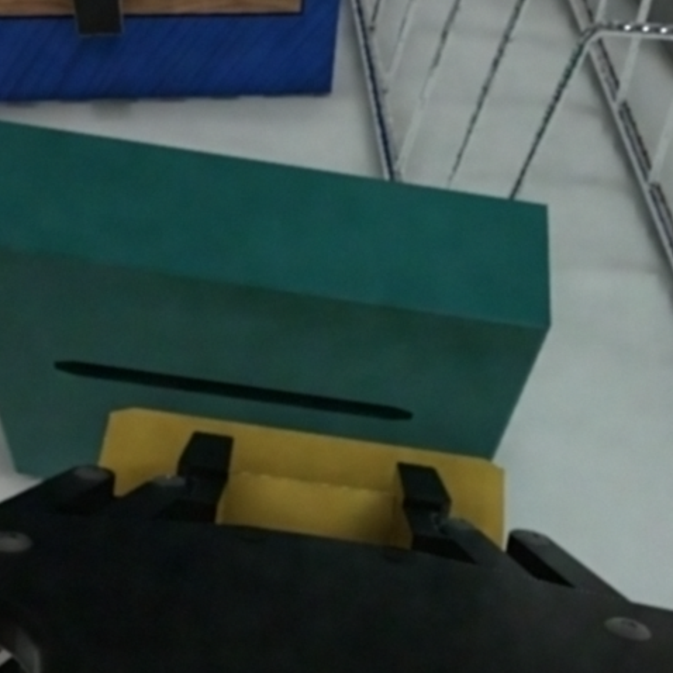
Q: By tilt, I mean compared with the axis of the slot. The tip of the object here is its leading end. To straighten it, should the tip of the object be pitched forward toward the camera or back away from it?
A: The tip should be pitched back away from the camera.
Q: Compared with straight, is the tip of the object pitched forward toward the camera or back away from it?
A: The tip is pitched forward toward the camera.
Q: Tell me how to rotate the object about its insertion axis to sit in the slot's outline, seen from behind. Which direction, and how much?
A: Counterclockwise, 2 degrees
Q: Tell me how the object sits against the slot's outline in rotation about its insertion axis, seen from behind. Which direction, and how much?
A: Clockwise, 2 degrees
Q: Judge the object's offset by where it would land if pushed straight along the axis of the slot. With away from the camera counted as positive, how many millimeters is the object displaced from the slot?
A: -14 mm
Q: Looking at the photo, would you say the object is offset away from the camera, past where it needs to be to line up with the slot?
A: No
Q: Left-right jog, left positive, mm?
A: 16 mm
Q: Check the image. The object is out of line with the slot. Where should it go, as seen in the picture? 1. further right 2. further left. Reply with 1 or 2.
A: 2
